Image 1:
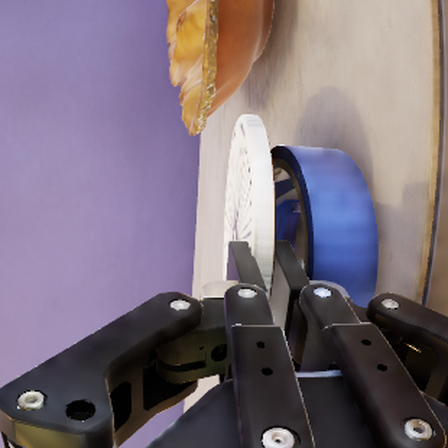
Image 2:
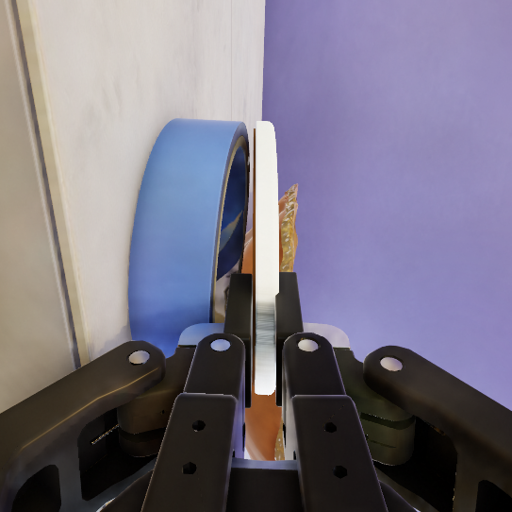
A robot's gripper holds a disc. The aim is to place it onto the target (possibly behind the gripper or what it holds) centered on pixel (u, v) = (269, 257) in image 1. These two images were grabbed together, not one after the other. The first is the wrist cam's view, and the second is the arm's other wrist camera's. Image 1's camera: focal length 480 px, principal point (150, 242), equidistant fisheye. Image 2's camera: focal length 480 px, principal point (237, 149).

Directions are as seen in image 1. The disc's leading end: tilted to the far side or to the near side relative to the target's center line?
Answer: Near side

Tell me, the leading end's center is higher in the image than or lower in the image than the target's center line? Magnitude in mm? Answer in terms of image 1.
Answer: Higher, 8 mm

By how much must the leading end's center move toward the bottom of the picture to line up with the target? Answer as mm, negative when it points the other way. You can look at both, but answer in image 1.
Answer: 8

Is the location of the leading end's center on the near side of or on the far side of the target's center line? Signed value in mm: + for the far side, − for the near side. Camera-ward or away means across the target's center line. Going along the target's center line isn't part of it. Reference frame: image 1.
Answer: 4

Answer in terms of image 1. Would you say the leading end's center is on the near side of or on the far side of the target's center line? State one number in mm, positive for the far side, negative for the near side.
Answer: 4
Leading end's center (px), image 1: (253, 237)
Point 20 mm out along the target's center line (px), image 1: (223, 255)
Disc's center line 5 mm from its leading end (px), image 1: (241, 237)
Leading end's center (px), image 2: (252, 249)
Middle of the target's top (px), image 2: (235, 240)
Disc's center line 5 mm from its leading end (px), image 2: (265, 250)
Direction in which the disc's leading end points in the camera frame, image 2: [-1.00, 0.00, 0.03]
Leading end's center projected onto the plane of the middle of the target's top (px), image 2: (236, 248)
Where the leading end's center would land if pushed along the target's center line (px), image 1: (267, 238)

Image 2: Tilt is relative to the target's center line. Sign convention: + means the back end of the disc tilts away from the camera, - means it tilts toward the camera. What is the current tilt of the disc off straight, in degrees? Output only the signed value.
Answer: +5

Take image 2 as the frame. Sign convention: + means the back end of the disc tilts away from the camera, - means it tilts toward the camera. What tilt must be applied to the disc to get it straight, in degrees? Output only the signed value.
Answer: -5
